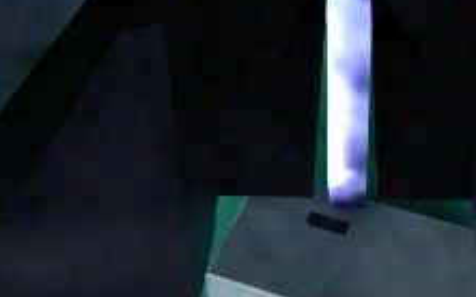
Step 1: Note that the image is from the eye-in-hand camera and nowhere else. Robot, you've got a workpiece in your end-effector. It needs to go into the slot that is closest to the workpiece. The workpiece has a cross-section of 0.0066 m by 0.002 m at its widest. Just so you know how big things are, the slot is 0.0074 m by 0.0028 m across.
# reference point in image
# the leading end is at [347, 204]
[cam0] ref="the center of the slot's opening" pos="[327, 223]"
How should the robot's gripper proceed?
Roll the workpiece 16.1° clockwise, as seen from its rear end. Move the workpiece 3 mm left and 4 mm towards the camera. Then guide it straight in.

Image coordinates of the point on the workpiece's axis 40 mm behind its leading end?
[349, 36]

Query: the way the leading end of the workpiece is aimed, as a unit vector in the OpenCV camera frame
[0.00, 0.80, 0.59]

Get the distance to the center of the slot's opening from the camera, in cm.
15.5 cm

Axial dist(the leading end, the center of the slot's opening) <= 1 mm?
yes

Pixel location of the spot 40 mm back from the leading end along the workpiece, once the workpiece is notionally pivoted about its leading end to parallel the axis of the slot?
[355, 37]

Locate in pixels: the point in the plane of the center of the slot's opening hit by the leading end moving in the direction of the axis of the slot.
[347, 206]
